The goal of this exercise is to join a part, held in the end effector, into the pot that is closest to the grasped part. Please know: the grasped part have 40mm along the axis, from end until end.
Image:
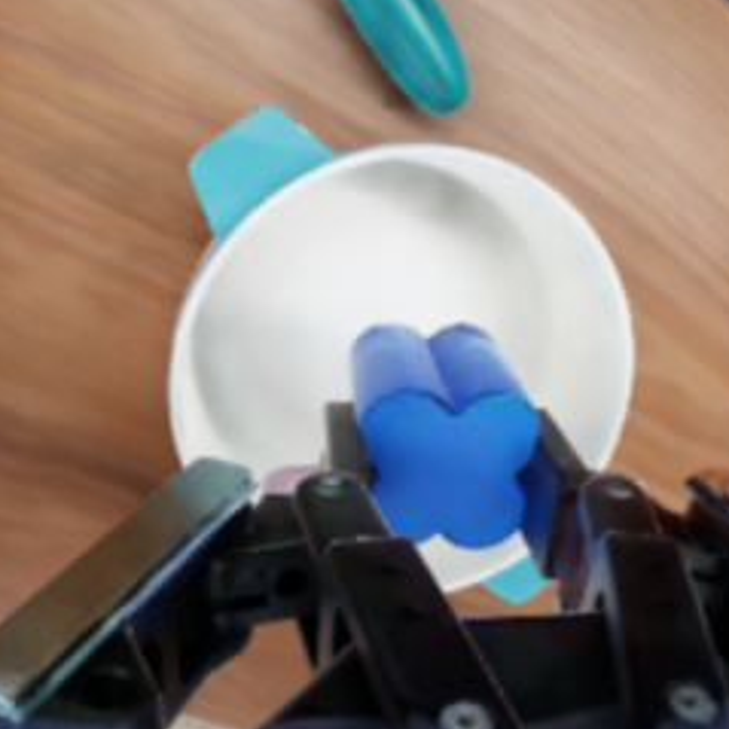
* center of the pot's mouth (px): (420, 394)
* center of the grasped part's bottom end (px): (421, 393)
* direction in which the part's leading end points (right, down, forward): [0.03, -0.43, 0.90]
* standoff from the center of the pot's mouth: 5.9 mm
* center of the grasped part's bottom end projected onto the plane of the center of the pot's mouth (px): (414, 385)
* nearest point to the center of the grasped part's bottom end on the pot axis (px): (427, 402)
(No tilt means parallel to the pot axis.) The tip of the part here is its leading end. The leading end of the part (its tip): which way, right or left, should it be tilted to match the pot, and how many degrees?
Left, 8°
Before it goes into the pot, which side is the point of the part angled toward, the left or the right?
It's angled toward the right.
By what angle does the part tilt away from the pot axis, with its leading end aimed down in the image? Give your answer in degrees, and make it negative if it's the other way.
-5
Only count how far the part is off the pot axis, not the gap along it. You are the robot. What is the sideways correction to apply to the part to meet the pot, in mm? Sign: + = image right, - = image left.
+1.6 mm
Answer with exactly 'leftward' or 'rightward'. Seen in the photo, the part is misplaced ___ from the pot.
leftward
